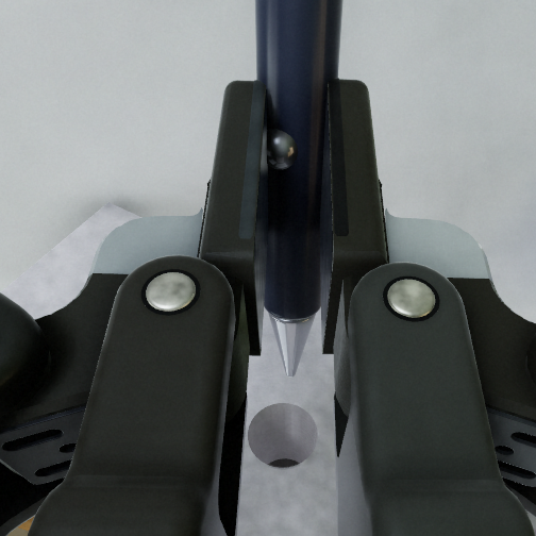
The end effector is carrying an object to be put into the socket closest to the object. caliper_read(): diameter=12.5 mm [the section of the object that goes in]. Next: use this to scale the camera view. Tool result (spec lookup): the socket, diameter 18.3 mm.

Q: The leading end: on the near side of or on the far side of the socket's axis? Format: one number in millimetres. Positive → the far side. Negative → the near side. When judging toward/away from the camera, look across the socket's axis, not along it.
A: 4.1

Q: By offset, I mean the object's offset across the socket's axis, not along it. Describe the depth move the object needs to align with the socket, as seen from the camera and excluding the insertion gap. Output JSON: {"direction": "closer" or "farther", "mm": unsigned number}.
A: {"direction": "closer", "mm": 4.1}

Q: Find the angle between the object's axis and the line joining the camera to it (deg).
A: 47°

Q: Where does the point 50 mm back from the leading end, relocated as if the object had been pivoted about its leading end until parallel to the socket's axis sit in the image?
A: [290, 203]

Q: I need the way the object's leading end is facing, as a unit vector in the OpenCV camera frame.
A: [-0.04, 0.77, 0.63]

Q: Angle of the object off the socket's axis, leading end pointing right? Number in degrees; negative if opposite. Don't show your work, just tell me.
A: -1

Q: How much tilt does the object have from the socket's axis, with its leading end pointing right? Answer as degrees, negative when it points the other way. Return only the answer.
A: -1

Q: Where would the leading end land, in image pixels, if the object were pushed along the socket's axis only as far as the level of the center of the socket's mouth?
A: [290, 419]

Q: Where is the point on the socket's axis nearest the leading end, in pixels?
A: [281, 391]

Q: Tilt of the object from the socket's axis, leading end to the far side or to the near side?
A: Near side

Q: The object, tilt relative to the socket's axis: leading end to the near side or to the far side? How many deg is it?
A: Near side, 16°

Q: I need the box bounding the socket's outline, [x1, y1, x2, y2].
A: [247, 403, 317, 467]

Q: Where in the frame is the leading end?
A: [290, 375]

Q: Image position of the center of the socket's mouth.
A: [282, 434]

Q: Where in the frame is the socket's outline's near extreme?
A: [283, 467]
